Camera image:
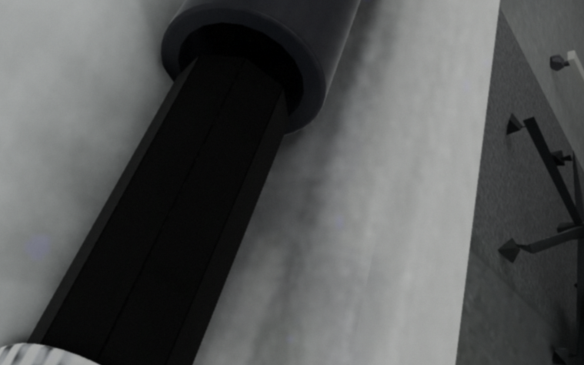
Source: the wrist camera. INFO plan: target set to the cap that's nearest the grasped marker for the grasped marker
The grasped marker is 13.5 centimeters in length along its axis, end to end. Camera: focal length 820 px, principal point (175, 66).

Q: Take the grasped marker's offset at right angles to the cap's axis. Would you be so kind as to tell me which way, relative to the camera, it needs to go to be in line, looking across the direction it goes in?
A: Toward the camera
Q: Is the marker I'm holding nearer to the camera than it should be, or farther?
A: It's farther than it should be.
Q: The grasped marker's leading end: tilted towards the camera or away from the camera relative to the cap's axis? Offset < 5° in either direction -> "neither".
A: neither
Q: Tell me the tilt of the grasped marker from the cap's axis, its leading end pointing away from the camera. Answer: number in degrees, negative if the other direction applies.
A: 0
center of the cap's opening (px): (240, 73)
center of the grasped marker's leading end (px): (232, 99)
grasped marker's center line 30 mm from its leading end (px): (125, 319)
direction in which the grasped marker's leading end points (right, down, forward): [0.37, -0.63, 0.68]
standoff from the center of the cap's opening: 3 mm
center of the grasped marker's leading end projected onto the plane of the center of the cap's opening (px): (240, 84)
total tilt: 1°
